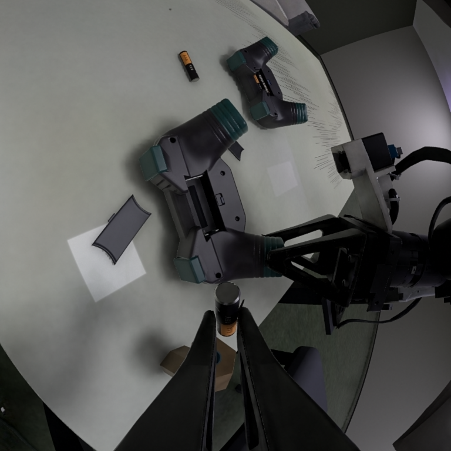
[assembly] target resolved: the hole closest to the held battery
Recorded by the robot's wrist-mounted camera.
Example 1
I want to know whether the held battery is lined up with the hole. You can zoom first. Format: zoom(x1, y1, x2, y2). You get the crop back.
zoom(150, 230, 290, 370)
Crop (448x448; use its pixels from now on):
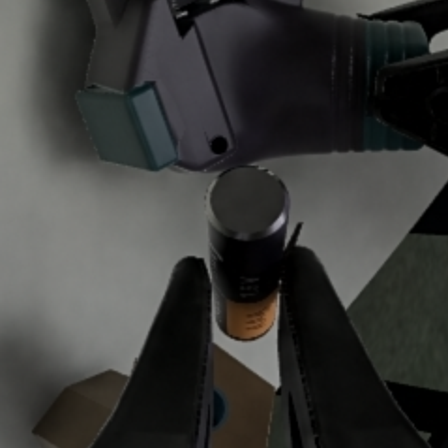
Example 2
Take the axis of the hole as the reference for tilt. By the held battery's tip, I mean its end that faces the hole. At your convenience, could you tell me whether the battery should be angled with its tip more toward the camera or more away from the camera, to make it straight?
Toward
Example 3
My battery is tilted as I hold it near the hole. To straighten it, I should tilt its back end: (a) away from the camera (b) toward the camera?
a
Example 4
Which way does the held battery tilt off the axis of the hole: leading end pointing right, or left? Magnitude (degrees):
4.5 degrees right
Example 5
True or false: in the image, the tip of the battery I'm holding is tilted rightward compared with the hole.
True
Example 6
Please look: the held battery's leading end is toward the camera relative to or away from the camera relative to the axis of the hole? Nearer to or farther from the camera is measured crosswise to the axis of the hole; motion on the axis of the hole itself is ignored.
away
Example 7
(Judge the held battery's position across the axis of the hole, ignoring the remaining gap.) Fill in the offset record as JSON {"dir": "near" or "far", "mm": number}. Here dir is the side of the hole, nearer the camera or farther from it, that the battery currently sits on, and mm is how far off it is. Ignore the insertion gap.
{"dir": "far", "mm": 3.1}
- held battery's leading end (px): [245, 316]
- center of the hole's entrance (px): [197, 407]
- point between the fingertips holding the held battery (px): [244, 278]
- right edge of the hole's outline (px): [224, 413]
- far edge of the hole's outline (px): [203, 385]
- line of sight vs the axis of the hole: 27.7 degrees
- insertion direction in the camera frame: [-0.14, 0.86, 0.49]
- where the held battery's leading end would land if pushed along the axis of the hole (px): [222, 399]
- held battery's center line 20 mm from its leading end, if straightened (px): [264, 242]
